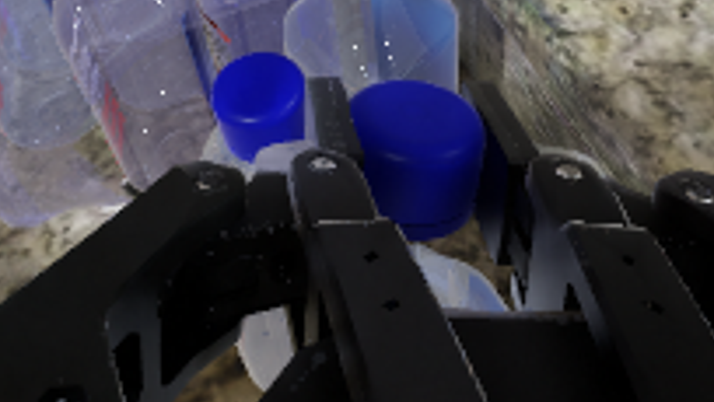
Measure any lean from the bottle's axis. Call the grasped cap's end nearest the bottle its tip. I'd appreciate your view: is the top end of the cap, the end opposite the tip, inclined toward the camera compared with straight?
No
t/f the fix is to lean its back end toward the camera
true
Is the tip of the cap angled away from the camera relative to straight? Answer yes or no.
no
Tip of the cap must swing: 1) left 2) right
2
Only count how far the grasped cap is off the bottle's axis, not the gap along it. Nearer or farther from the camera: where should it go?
nearer
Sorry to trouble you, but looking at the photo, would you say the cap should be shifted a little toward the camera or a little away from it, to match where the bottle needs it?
toward
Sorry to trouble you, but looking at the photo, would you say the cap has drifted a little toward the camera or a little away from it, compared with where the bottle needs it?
away
